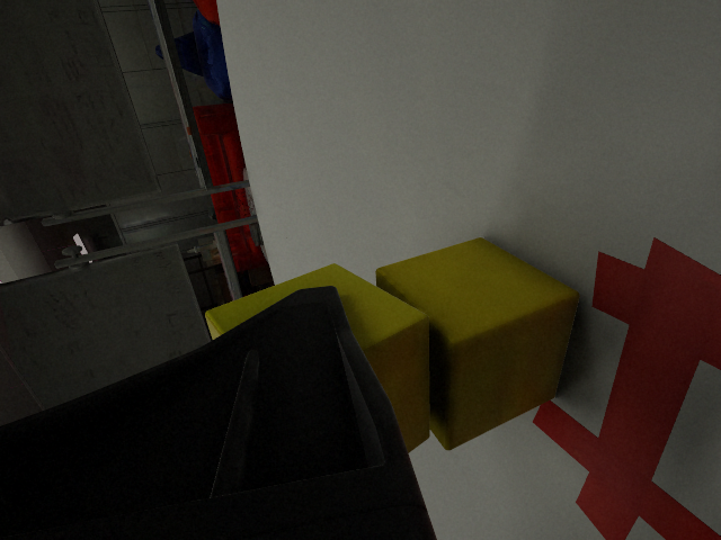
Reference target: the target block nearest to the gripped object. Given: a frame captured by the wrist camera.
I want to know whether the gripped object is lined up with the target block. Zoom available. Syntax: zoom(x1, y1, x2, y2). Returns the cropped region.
zoom(260, 80, 660, 480)
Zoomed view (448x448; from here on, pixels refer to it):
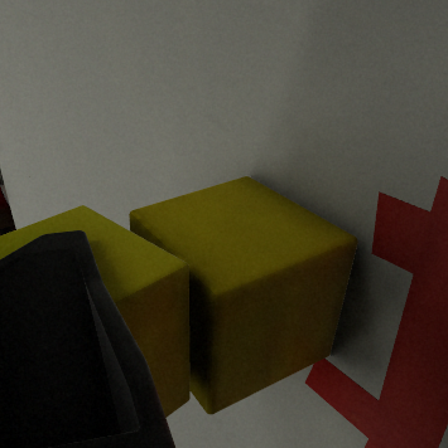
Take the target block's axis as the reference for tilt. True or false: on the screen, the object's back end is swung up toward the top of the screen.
False
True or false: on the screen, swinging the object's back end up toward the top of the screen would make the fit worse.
False
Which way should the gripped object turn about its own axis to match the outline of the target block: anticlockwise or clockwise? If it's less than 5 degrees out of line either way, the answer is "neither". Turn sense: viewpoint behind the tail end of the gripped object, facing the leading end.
neither
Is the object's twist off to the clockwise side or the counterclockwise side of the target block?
counterclockwise
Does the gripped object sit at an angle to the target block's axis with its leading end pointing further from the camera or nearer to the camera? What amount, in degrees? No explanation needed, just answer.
9.8 degrees further
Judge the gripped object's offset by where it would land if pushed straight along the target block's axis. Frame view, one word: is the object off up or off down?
up
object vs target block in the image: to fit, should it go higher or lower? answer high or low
low
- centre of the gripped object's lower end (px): (135, 296)
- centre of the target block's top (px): (165, 309)
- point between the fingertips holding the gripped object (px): (66, 307)
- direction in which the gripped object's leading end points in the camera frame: [0.80, -0.32, 0.50]
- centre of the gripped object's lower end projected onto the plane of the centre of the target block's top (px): (158, 288)
